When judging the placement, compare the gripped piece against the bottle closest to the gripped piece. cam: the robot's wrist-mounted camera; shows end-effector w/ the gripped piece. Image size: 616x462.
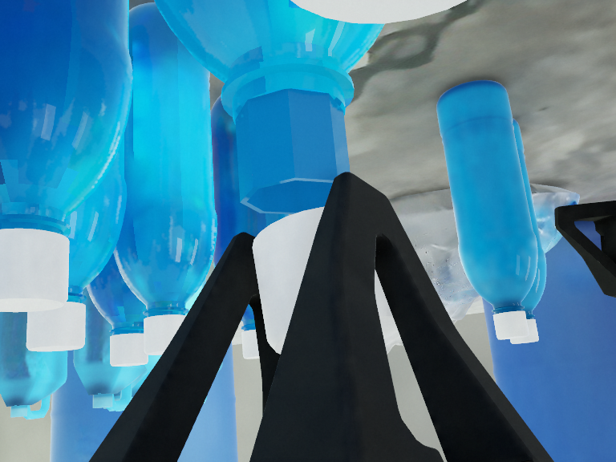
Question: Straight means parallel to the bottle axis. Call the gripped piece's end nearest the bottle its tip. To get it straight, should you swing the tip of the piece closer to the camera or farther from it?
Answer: closer

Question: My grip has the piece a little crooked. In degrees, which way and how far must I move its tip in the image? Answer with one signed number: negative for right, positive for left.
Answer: -5.9°

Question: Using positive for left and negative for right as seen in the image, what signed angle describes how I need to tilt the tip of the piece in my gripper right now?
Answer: -5.9°

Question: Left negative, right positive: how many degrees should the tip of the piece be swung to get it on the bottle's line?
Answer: 5.9°

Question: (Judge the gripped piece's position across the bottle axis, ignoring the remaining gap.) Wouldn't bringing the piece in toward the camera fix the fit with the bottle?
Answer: Yes

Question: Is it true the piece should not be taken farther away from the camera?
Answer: Yes

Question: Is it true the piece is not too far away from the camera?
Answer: No

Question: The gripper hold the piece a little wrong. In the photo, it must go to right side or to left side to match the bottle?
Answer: Left side

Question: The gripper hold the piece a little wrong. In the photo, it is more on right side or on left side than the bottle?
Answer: Right side
